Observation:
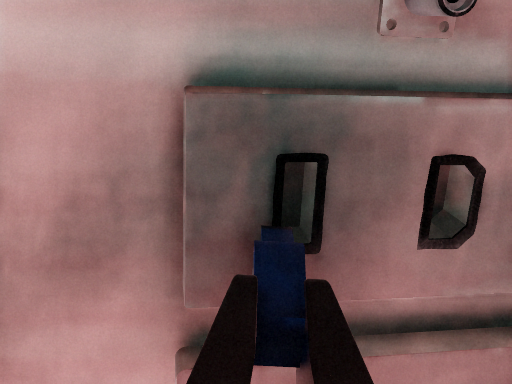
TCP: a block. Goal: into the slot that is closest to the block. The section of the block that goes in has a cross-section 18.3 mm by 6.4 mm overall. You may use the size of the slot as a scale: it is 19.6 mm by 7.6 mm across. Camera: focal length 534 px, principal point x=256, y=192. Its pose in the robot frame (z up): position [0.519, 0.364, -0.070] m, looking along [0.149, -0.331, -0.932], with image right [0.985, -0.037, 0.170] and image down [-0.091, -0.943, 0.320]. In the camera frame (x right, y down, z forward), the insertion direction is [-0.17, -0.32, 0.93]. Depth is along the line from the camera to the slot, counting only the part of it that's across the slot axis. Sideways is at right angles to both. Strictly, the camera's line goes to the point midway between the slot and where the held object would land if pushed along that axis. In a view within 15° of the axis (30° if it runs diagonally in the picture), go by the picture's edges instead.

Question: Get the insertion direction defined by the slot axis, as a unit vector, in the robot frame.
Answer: [0.00, 0.00, -1.00]
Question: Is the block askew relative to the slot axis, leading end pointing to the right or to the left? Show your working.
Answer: Leading end at x=273, y=265
20 mm back along its center line: x=276, y=318
If it were straight, that would be at x=296, y=316
The difference has a component of 17.8 px to the left
At about 5.66 px/mm, that's 17.8 / 5.66 = 3.1 mm
Its rear end leans asin(3.1 / 20) = 9° that way, so its leading end points to the right
Final answer: right
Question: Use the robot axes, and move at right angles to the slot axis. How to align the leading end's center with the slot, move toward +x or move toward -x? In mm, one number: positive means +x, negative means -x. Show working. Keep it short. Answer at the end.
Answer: Move to the right ≈ 11.2 mm, along [0.90, 0.44, 0.00]
Move away from the viewer ≈ -6.0 mm, along [0.44, -0.90, 0.00]
x: 11.2 × 0.9 + -6.0 × 0.44 = 7.4 mm
Final answer: 7.4
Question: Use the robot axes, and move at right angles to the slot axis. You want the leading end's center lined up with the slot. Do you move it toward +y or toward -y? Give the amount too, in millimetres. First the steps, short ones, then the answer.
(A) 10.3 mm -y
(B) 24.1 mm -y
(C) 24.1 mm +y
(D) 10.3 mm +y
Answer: Move to the right ≈ 11.2 mm, along [0.90, 0.44, 0.00]
Move away from the viewer ≈ -6.0 mm, along [0.44, -0.90, 0.00]
y: 11.2 × 0.44 + -6.0 × -0.9 = 10.3 mm
Final answer: D
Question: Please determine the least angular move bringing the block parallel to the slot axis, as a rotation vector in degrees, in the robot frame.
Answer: [0, 10, 0]
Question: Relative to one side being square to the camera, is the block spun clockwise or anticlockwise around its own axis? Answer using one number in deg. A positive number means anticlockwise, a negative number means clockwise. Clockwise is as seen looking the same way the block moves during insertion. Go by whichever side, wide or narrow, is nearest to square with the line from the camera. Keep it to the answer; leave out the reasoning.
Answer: -7
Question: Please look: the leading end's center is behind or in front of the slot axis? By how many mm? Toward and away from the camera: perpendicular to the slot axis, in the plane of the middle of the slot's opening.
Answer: 6.0 mm behind
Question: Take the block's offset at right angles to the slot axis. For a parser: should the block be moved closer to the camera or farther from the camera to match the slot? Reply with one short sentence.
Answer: It should be moved closer to the camera.
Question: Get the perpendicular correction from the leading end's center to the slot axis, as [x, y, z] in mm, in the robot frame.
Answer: [7.5, 10.3, 0.0]
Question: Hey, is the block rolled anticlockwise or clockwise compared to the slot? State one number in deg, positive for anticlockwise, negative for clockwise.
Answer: -1
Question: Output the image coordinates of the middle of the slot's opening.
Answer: x=298, y=204
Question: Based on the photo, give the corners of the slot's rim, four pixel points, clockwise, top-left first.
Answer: x=284, y=161, x=319, y=161, x=311, y=244, x=279, y=245
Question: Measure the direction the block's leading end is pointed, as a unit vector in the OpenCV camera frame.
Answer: [0.00, -0.34, 0.94]
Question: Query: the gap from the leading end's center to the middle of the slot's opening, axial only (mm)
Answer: 7.7
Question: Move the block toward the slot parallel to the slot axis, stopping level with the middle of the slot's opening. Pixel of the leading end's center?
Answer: x=266, y=250
